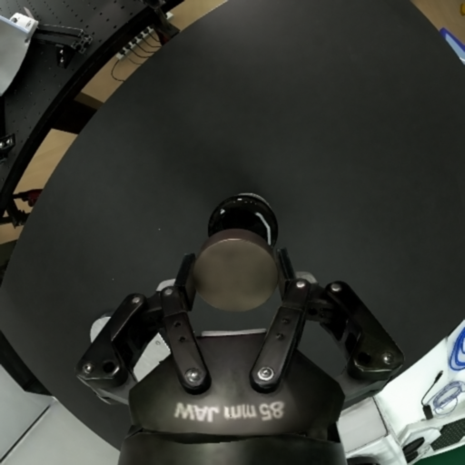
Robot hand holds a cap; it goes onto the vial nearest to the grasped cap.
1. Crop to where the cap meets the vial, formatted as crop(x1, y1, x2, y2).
crop(140, 180, 300, 340)
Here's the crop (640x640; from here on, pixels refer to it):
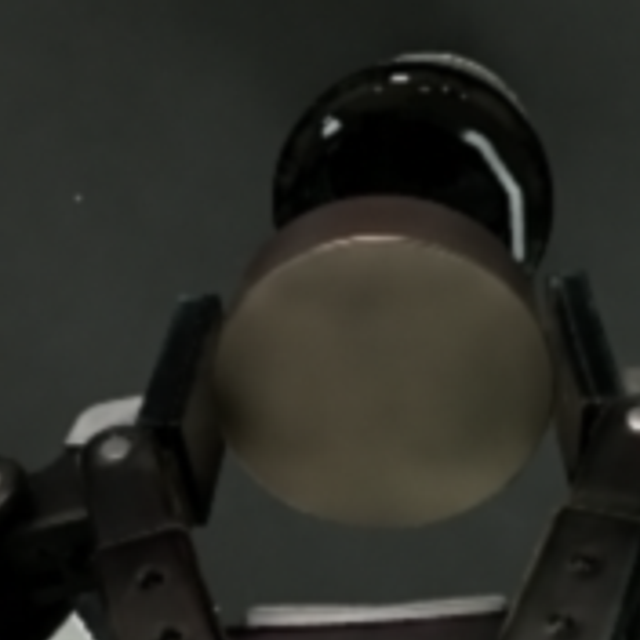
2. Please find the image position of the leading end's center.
(384, 341)
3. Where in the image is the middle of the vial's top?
(402, 230)
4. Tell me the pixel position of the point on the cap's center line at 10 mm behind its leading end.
(383, 371)
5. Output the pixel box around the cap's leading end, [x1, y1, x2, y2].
[229, 194, 541, 466]
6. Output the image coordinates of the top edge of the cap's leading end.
(384, 194)
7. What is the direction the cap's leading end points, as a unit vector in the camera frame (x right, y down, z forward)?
[0.03, -0.37, 0.93]
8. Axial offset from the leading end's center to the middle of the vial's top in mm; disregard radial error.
Unclear from nearly end-on: probably 22 to 42 mm. A look from the side would settle it.
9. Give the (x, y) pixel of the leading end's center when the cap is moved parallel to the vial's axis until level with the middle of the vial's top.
(396, 301)
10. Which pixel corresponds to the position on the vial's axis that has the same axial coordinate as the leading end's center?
(390, 261)
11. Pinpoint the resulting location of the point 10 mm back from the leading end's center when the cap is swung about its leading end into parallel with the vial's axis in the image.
(378, 361)
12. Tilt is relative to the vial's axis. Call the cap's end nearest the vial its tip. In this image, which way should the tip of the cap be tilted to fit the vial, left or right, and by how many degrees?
Right, 4 degrees
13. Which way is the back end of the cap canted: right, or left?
It's canted right.
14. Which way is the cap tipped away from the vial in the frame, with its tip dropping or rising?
rising
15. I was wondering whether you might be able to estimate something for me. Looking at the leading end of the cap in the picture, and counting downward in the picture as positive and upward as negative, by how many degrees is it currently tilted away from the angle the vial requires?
-11°
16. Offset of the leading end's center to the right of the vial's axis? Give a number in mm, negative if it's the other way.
-0.9
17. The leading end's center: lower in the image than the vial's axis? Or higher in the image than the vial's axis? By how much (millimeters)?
14.3 mm lower
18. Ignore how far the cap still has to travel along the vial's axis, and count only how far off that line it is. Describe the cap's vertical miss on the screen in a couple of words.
Too far down
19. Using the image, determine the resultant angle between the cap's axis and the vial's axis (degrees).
12
